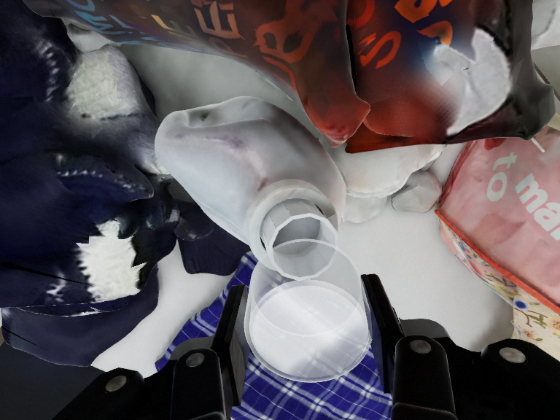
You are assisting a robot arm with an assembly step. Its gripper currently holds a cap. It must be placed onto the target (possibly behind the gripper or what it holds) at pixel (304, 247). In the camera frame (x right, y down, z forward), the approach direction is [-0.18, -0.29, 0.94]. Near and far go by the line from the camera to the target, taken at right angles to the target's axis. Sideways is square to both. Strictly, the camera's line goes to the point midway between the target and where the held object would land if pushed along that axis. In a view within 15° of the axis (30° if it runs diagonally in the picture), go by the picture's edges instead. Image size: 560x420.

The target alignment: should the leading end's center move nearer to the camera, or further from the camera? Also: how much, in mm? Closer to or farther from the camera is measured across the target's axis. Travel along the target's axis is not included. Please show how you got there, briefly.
Leading end at [305, 290], target at [304, 247]
Gap along the axis ≈ 46.9 mm
Pushed straight on, it lands at [283, 245]
Its miss has a component of 12.5 px nearer to the camera
Scale that way ≈ 1.65 px/mm
Offset = 12.5 / 1.65 = 7.6 mm
So: further, 7.6 mm

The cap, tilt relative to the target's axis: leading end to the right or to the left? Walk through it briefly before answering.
Leading end at [305, 290]
20 mm back along its center line: [307, 321]
If it were straight, that would be at [320, 319]
The difference has a component of 12.8 px to the left
At about 2.85 px/mm, that's 12.8 / 2.85 = 4.5 mm
Its back end leans asin(4.5 / 20) = 13° that way, so its leading end points to the right
So: right
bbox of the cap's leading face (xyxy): [250, 238, 362, 336]
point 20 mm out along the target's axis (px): [314, 264]
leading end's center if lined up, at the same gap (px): [332, 292]
